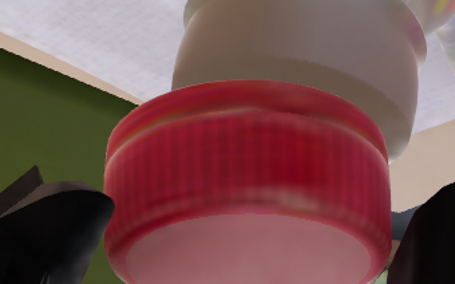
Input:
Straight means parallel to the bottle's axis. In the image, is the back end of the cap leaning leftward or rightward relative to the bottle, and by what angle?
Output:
Rightward, 11.0°
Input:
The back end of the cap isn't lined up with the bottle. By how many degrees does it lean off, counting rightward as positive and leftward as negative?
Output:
+11.0°
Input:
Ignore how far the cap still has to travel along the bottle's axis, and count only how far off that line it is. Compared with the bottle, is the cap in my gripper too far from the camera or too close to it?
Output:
It's too close to the camera.
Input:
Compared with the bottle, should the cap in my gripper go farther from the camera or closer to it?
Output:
It should go farther from the camera.
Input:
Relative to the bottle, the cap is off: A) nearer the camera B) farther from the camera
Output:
A
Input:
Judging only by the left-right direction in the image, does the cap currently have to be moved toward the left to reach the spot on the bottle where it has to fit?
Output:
No
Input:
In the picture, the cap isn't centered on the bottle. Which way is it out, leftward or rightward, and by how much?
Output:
Leftward, 5.3 mm
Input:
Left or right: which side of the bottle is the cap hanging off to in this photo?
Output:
left
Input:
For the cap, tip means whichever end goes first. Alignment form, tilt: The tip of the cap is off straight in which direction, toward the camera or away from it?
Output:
The tip is off straight by 4.3° away from the camera.
